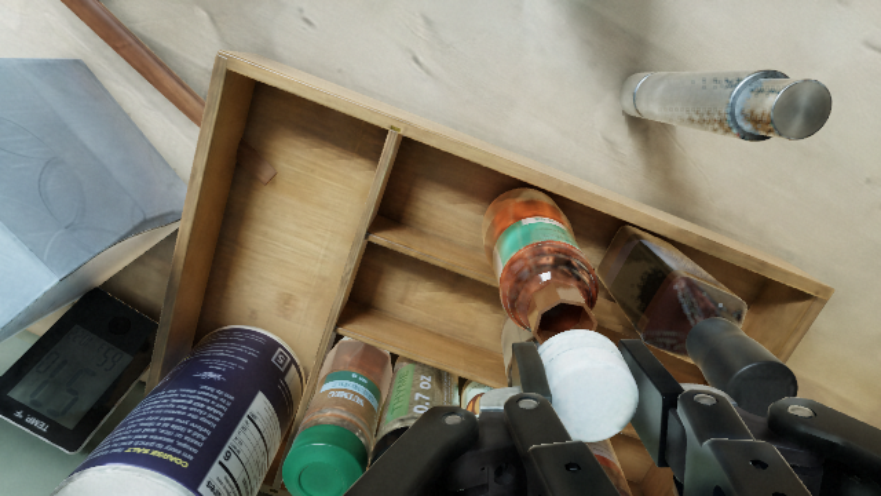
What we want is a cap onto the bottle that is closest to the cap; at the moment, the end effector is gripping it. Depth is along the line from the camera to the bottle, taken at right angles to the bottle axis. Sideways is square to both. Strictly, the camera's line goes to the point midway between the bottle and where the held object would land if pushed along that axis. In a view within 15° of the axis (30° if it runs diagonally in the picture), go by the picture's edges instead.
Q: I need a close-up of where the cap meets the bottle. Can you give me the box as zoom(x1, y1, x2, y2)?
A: zoom(470, 270, 640, 440)
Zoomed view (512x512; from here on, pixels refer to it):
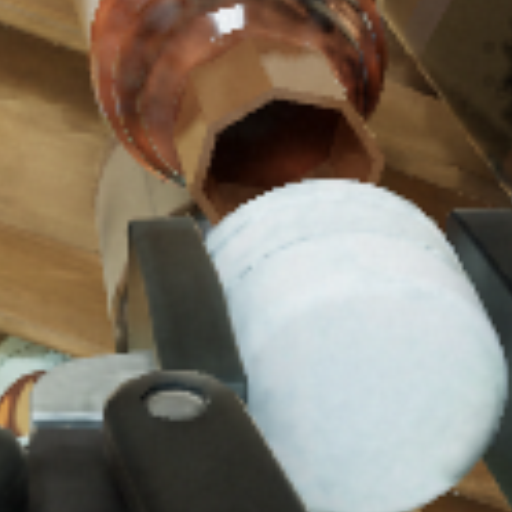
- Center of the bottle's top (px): (287, 175)
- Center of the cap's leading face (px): (320, 300)
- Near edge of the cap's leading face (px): (272, 185)
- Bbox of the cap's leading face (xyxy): [184, 176, 458, 417]
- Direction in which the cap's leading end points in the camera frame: [0.03, -0.30, 0.95]
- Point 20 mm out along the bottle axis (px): (322, 258)
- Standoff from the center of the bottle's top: 27.2 mm
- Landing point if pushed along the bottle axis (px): (272, 182)
